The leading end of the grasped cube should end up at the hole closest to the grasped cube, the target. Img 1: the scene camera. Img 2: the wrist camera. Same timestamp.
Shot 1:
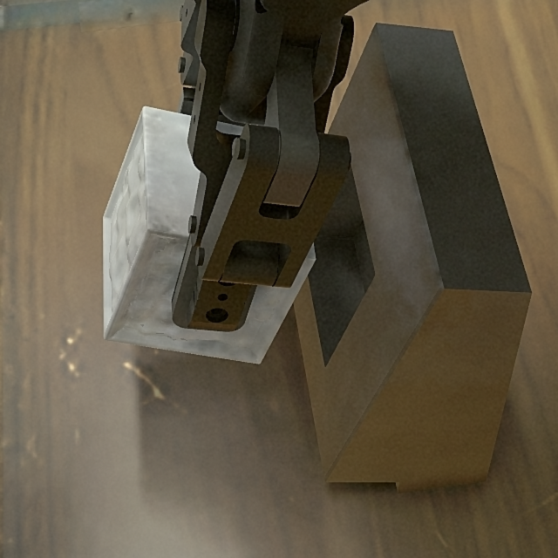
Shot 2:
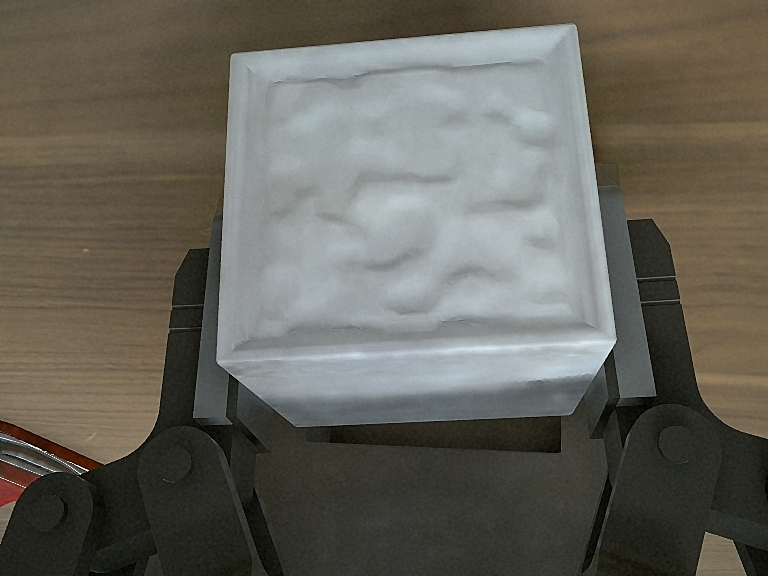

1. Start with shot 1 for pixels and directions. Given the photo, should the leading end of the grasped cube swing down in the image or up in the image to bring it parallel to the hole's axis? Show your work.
Leading end at (280, 251)
50 mm back along its center line: (129, 222)
If it were straight, that would be at (126, 243)
The difference has a component of 20.2 px up in the image
At about 3.24 px/mm, that's 20.2 / 3.24 = 6.2 mm
Its tail end leans asin(6.2 / 50) = 7° that way, so its leading end points down in the image
So: up
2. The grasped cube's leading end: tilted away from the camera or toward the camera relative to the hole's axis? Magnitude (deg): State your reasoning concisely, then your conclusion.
Leading end at (280, 251)
50 mm back along its center line: (129, 222)
If it were straight, that would be at (126, 243)
The difference has a component of 0.7 px toward the camera
At about 0.6 px/mm, that's 0.7 / 0.6 = 1.2 mm
Its tail end leans asin(1.2 / 50) = 1° that way, so its leading end points away from the camera
So: away, 1 degree
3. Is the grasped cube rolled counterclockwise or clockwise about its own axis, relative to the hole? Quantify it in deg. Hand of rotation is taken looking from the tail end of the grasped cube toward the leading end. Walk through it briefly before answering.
Across its leading end, its midline runs from (254, 302) to (309, 196)
Matched to the hole, that would run from (253, 296) to (309, 202)
So it's rolled about 6° counterclockwise
So: counterclockwise, 6 degrees
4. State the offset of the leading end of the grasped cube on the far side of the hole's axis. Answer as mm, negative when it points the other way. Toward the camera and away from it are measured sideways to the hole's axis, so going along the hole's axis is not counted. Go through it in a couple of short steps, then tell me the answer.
Shot 1: leading end at (280, 251), hole at (334, 253)
Shot 2: leading end at (425, 298), hole at (436, 333)
Let g be the gap along the axis, d the offset away from shot 1's camera, and s the offset downward in shot 1
s ≈ 0.2 mm
In shot 1 it looks 17.4 mm out along the axis: 0.94 g + 0.33 d = 17.4
In shot 2 it looks 0.3 mm across the axis (right is positive): 0.86 d - 0.51 s = 0.3
Solving: g = 18.3 mm, d = 0.5 mm
So: 0.5
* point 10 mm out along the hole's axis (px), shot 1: (305, 251)
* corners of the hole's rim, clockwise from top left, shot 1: (344, 136), (375, 274), (325, 368), (300, 235)
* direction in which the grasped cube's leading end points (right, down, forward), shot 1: [0.93, 0.17, 0.32]
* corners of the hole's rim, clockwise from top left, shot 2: (331, 232), (561, 230), (562, 453), (304, 441)
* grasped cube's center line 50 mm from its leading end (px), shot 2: (405, 191)
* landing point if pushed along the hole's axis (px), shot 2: (437, 331)
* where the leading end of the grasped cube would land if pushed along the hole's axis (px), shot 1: (334, 254)
